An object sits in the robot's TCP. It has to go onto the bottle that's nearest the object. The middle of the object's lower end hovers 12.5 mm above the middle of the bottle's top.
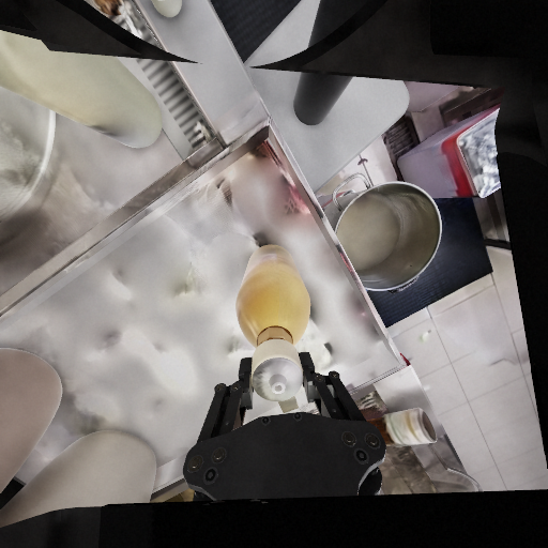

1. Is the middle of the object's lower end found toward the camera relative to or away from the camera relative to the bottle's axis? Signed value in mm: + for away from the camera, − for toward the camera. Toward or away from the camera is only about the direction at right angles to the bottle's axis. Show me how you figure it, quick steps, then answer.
Leading end at [275, 359], bottle at [275, 351]
Gap along the axis ≈ 12.5 mm
Pushed straight on, it lands at [275, 349]
Its miss has a component of 1.9 px toward the camera
Scale that way ≈ 1.01 px/mm
Offset = 1.9 / 1.01 = 1.9 mm
Answer: -1.9
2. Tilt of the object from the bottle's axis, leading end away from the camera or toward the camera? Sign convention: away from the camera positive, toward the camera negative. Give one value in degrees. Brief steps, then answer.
Leading end at [275, 359]
30 mm back along its center line: [278, 387]
If it were straight, that would be at [277, 390]
The difference has a component of 3.2 px toward the camera
At about 1.22 px/mm, that's 3.2 / 1.22 = 2.6 mm
Its rear end leans asin(2.6 / 30) = 5° that way, so its leading end points away from the camera
Answer: 5
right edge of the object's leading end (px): [299, 357]
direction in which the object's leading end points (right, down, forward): [-0.04, -0.21, 0.98]
